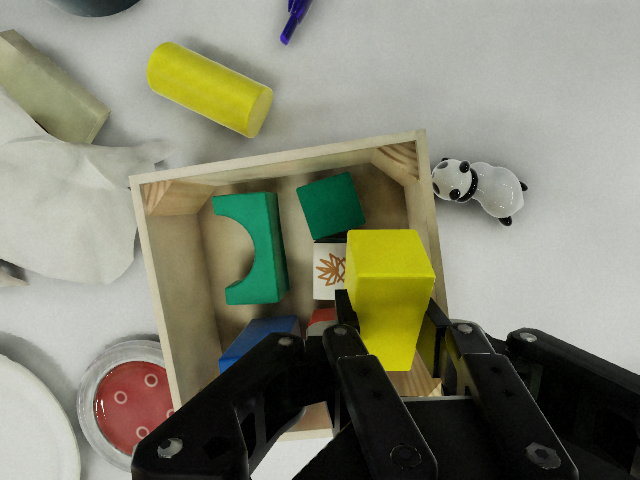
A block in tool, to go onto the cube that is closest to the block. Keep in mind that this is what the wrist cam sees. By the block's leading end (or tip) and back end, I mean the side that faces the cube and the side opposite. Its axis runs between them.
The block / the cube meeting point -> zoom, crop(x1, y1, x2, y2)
crop(240, 210, 470, 440)
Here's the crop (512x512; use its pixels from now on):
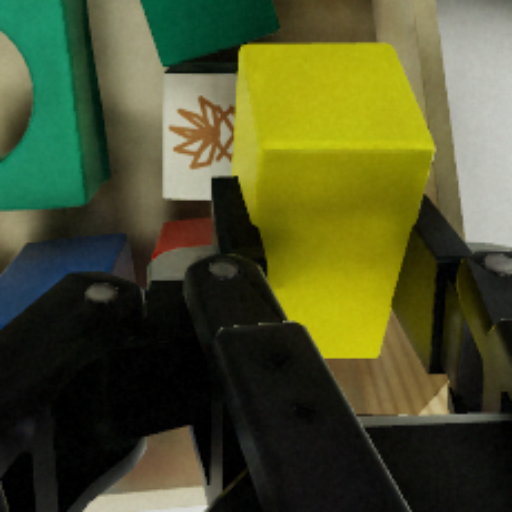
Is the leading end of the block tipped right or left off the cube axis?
Left
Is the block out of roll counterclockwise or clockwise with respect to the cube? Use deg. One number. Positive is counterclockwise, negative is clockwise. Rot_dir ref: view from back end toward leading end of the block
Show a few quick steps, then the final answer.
Across its leading end, its midline runs from (232, 156) to (370, 155)
Matched to the cube, that would run from (232, 157) to (370, 155)
So it's rolled about 1° clockwise
Final answer: -1
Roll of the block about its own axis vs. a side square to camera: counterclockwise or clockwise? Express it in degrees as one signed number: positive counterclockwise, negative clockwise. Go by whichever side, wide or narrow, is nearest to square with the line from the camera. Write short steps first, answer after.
Across its leading end, its midline runs from (232, 156) to (370, 155)
Square to the camera, that would run from (233, 167) to (371, 144)
So it's rolled about 13° clockwise
Final answer: -13
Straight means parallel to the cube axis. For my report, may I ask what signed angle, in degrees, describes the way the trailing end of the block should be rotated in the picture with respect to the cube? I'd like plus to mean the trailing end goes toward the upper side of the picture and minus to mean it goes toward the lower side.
+32°
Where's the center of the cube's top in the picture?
(226, 138)
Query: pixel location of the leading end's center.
(301, 156)
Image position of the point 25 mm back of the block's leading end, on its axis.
(319, 251)
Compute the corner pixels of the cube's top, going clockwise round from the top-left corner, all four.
(161, 70), (295, 73), (291, 205), (160, 200)
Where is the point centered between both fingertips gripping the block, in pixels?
(308, 218)
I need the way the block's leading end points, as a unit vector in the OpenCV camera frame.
[-0.02, -0.62, 0.78]
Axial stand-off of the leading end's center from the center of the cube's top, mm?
Unclear from nearly end-on: probably 6 to 26 mm. A look from the side would help.
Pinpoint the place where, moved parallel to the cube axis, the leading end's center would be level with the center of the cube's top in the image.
(296, 139)
